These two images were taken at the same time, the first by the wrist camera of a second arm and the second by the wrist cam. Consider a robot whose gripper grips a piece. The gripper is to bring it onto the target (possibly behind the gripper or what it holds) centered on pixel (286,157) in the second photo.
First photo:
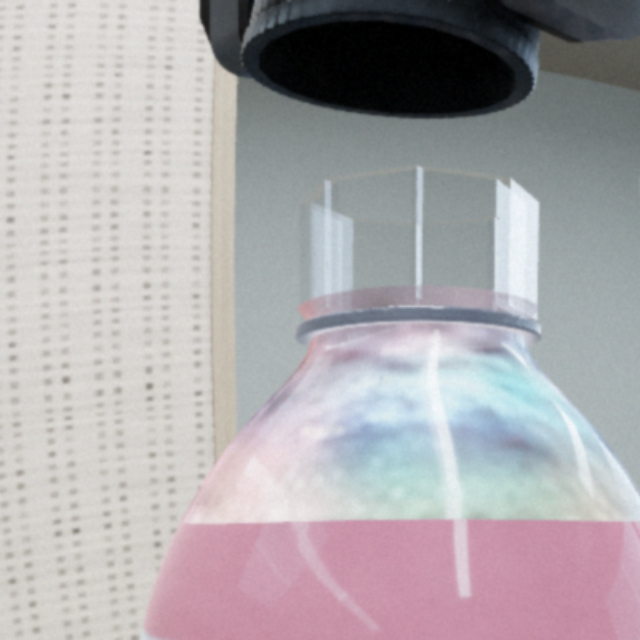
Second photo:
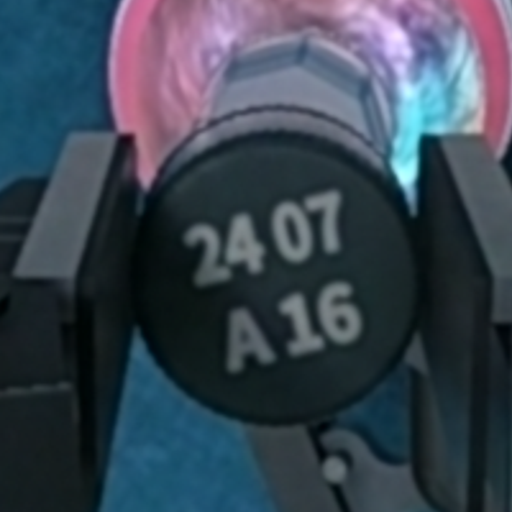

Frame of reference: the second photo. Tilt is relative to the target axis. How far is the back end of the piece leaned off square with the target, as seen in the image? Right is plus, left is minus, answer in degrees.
4.1°
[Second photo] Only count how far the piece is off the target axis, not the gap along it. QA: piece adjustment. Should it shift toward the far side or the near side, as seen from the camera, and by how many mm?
Near side, 5.3 mm
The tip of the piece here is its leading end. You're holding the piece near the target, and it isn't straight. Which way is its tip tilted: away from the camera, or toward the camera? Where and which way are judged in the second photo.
away
